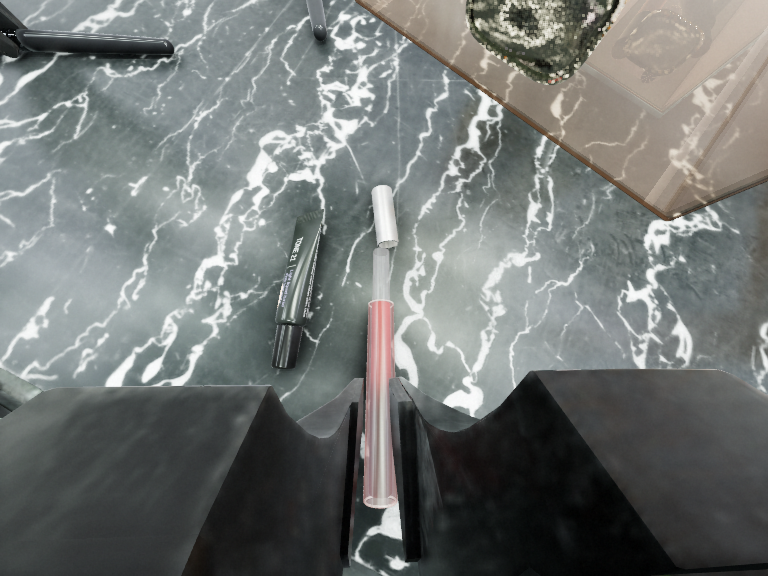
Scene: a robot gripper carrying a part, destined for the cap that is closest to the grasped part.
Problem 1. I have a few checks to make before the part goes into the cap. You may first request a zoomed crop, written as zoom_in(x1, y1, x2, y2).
zoom_in(330, 200, 430, 300)
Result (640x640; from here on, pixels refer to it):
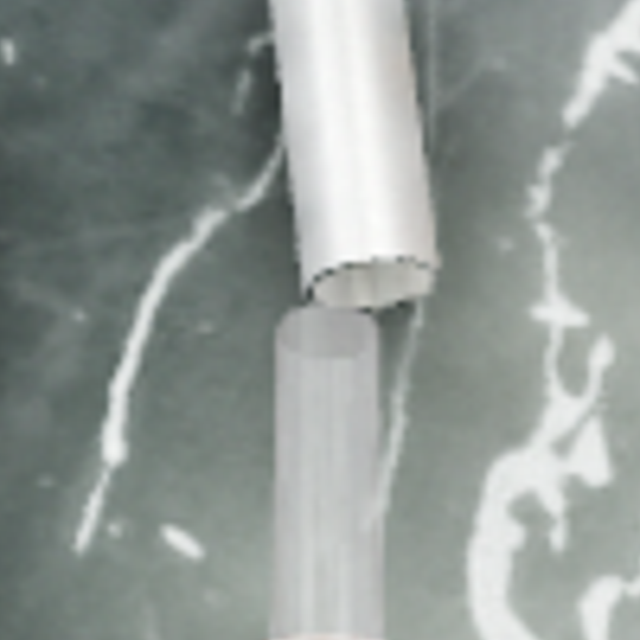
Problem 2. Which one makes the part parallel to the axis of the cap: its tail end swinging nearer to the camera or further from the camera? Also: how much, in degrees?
Further, 14°
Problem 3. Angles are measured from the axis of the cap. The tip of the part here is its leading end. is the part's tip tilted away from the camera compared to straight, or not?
yes
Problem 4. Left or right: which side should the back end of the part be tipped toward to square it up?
Right
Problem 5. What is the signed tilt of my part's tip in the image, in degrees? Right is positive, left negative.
5°
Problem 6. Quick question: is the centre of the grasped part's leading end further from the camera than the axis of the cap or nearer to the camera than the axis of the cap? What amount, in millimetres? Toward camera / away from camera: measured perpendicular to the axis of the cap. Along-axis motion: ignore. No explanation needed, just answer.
Further, 1 mm
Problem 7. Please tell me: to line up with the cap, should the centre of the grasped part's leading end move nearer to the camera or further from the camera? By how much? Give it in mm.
Nearer, 1 mm
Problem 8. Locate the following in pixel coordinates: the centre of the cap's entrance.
[371, 285]
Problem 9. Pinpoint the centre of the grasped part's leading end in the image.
[327, 332]
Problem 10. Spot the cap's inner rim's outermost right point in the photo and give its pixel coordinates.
[429, 278]
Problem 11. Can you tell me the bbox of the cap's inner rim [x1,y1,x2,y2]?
[314, 262, 429, 307]
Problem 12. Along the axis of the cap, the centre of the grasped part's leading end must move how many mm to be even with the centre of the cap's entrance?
4 mm
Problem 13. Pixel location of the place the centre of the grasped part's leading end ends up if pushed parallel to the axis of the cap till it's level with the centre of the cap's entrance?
[323, 296]
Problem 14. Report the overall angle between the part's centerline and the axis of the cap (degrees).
15°
